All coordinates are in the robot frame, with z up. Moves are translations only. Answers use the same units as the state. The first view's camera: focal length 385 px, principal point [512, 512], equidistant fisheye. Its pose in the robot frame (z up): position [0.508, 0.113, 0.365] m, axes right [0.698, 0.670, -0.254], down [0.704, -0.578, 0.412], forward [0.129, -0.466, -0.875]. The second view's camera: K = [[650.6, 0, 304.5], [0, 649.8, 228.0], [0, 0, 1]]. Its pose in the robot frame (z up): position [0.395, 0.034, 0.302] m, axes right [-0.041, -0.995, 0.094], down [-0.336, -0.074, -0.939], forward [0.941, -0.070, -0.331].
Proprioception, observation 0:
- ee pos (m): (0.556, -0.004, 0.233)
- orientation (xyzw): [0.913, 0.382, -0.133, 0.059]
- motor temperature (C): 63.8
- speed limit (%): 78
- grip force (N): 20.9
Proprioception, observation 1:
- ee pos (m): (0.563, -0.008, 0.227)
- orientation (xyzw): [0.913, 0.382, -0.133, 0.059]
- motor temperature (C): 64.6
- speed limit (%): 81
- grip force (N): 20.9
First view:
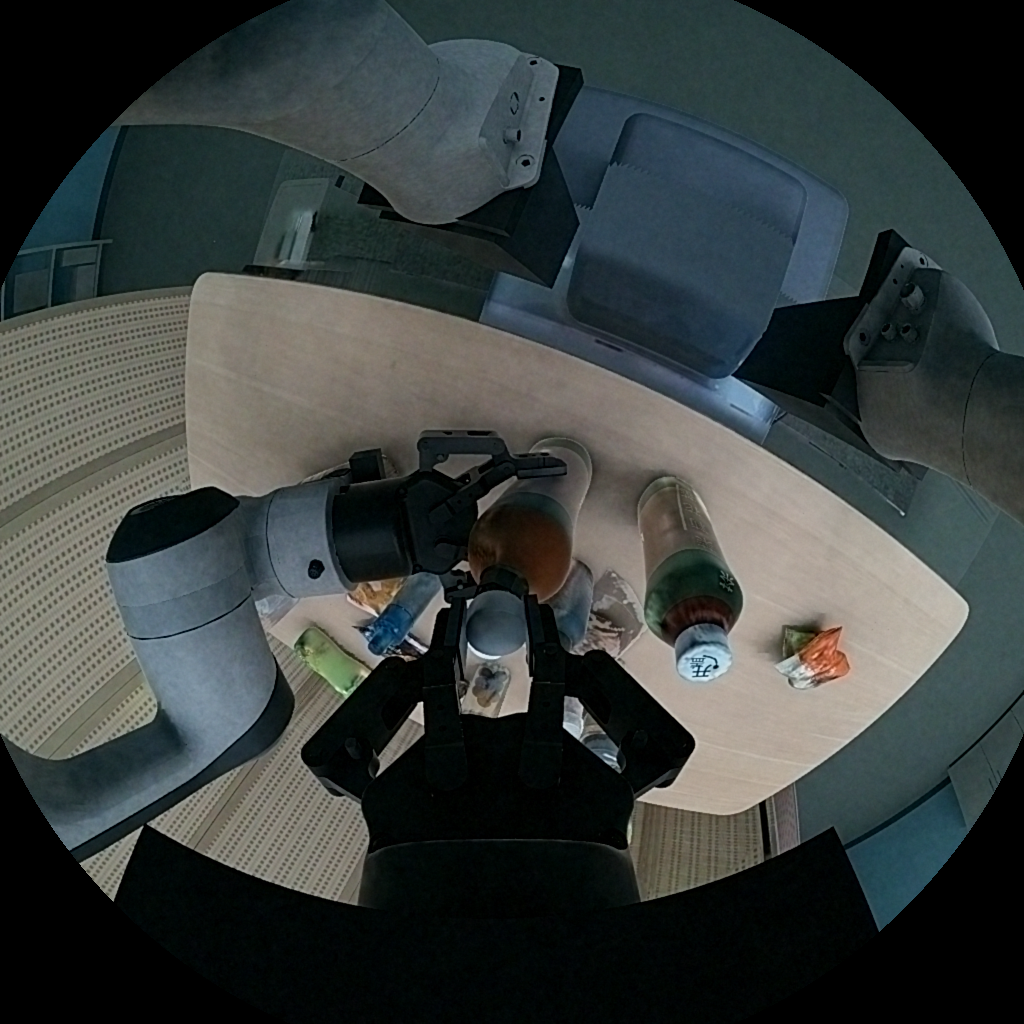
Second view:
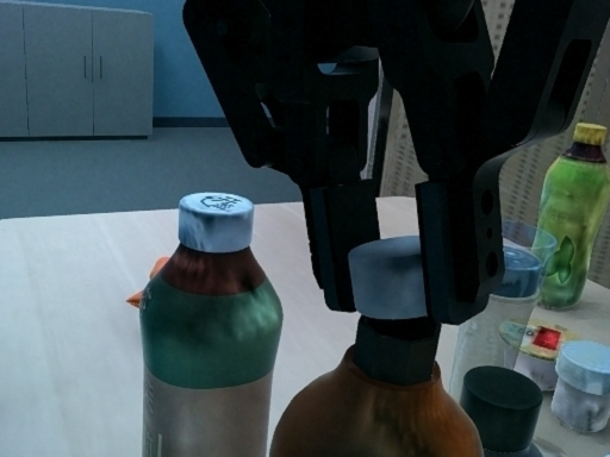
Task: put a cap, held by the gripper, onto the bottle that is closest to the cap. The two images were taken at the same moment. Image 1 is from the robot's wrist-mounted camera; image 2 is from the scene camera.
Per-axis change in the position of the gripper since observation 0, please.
(0.007, -0.004, -0.006)
